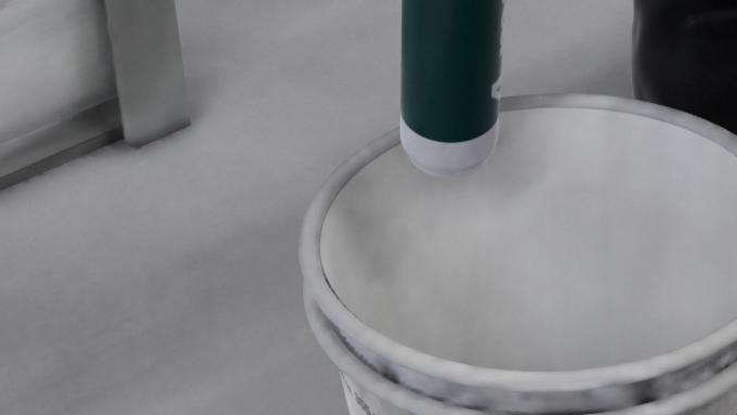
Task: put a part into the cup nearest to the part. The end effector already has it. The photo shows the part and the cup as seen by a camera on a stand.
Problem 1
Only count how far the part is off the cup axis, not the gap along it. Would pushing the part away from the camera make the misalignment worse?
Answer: Yes
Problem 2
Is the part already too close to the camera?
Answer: No
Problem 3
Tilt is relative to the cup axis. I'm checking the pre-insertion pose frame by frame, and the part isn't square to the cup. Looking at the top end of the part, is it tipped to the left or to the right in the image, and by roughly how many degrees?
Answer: To the right, about 4°
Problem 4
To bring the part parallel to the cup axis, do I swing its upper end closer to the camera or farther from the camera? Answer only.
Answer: Farther
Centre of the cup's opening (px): [547, 224]
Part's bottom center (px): [448, 150]
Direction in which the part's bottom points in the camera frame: [0.02, 0.70, 0.72]
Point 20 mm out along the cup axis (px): [544, 129]
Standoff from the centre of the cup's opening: 6 mm
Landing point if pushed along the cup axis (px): [450, 177]
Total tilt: 12 degrees
